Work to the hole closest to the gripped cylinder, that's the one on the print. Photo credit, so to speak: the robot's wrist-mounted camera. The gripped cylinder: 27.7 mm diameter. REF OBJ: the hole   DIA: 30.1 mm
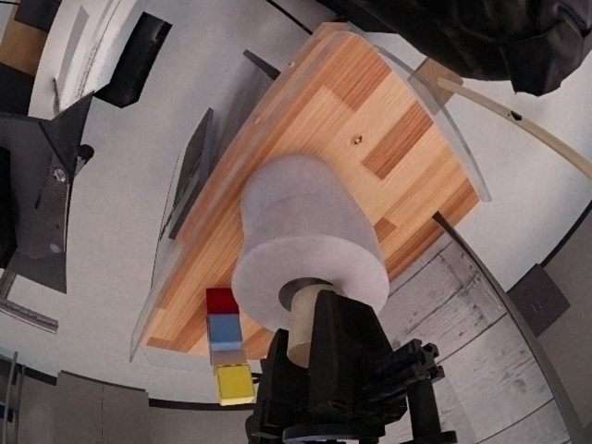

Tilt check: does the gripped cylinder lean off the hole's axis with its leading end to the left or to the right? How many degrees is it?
Left, 1°

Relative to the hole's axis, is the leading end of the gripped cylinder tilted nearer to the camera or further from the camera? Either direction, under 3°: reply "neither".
neither
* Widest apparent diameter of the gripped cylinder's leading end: 57 px
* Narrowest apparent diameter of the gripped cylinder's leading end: 35 px
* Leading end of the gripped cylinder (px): [320, 302]
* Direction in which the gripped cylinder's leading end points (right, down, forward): [0.06, -0.55, 0.83]
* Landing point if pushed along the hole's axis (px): [320, 301]

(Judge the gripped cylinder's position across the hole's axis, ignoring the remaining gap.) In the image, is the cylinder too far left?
No

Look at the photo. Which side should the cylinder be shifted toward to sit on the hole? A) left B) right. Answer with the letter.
A
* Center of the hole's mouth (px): [309, 298]

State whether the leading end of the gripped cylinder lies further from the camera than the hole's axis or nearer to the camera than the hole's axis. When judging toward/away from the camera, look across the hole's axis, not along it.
Further
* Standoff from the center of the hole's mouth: 0.6 mm
